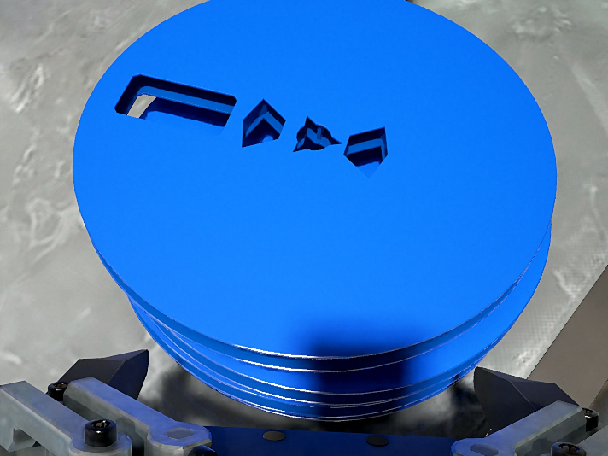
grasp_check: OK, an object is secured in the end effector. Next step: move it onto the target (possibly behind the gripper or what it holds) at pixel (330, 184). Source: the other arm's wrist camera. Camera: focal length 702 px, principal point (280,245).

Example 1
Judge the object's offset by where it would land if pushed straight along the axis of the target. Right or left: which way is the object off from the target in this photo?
It's off to the left.
